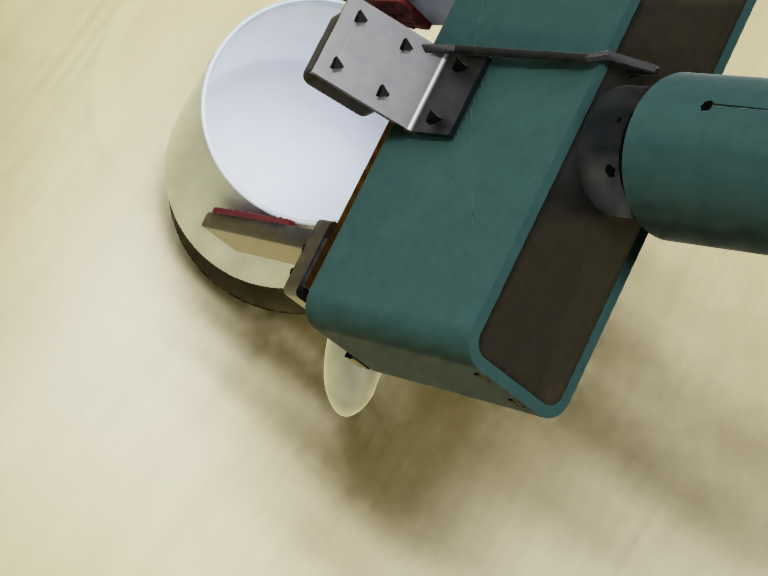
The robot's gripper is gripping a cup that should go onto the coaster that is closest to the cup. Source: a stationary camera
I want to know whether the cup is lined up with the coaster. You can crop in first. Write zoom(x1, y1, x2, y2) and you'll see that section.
zoom(70, 0, 540, 470)
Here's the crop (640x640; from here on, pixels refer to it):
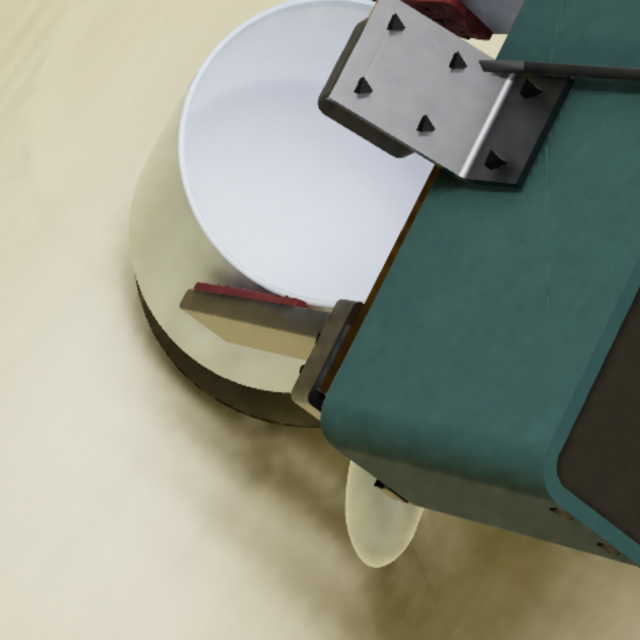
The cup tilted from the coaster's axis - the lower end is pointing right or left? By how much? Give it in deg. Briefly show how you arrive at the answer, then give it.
Lower end at [289, 235]
50 mm back along its center line: [314, 191]
If it were straight, that would be at [285, 174]
The difference has a component of 28.7 px right
At about 3.96 px/mm, that's 28.7 / 3.96 = 7.2 mm
Its top leans asin(7.2 / 50) = 8° that way, so its lower end points left
So: left, 8°
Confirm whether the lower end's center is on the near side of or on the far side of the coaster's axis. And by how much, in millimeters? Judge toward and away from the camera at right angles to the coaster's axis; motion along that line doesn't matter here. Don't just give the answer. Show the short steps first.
Lower end at [289, 235], coaster at [315, 249]
Gap along the axis ≈ 27.3 mm
Pushed straight on, it lands at [291, 265]
Its miss has a component of 15.0 px to the near side
Scale that way ≈ 3.44 px/mm
Offset = 15.0 / 3.44 = 4.4 mm
So: near side, 4.4 mm
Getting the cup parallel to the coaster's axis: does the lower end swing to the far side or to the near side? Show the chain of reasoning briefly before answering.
Lower end at [289, 235]
50 mm back along its center line: [314, 191]
If it were straight, that would be at [285, 174]
The difference has a component of 17.8 px to the near side
At about 3.75 px/mm, that's 17.8 / 3.75 = 4.7 mm
Its top leans asin(4.7 / 50) = 5° that way, so its lower end points to the far side
So: near side
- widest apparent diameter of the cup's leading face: 321 px
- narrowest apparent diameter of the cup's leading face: 308 px
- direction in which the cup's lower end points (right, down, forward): [-0.17, 0.17, 0.97]
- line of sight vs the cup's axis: 15°
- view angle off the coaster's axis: 18°
